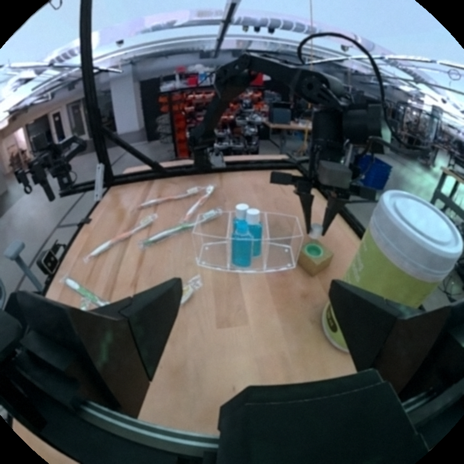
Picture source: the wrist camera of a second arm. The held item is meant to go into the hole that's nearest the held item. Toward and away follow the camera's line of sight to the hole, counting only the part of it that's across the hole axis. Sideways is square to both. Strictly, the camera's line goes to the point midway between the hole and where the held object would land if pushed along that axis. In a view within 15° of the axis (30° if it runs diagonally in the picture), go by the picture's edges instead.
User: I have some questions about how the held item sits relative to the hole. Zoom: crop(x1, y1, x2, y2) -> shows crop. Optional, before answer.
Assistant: crop(250, 190, 350, 290)
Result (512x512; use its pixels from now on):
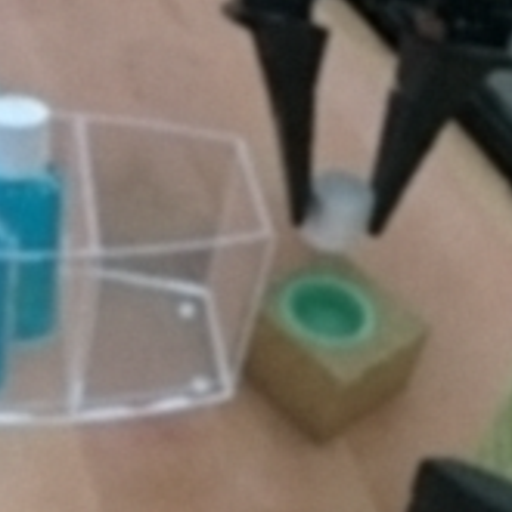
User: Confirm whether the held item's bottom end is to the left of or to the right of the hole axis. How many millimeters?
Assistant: left, 7.7 mm
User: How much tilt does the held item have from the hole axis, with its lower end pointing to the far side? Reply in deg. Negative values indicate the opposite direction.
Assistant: 0
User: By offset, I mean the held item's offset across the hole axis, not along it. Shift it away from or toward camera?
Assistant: Toward
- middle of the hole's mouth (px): x=327, y=309
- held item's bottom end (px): x=330, y=230
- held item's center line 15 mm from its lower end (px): x=340, y=196
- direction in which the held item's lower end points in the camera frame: [0.01, 0.77, 0.63]
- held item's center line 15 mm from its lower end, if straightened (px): x=340, y=196
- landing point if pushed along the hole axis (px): x=312, y=288
